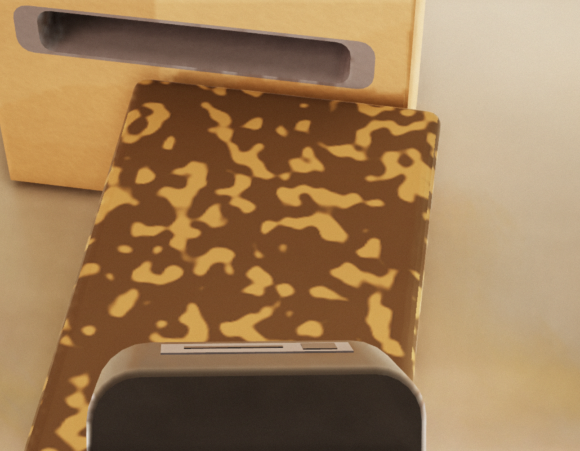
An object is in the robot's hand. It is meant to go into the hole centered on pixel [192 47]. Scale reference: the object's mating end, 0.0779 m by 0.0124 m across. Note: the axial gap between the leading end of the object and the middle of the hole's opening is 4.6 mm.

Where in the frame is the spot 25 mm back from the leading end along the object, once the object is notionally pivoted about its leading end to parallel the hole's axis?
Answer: (271, 177)
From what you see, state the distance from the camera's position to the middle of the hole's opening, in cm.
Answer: 39.8 cm
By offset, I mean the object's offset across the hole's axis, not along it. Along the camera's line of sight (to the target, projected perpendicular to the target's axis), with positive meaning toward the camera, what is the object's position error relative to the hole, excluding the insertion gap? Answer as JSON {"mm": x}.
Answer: {"mm": -6.8}
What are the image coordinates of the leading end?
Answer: (288, 105)
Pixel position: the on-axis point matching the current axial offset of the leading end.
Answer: (189, 59)
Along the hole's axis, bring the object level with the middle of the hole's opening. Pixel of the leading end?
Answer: (290, 93)
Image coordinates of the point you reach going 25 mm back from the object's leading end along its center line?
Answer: (272, 178)
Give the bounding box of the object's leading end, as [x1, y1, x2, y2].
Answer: [138, 73, 440, 138]
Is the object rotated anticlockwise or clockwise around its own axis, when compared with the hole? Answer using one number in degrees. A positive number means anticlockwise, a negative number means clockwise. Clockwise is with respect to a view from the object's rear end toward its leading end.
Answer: -1
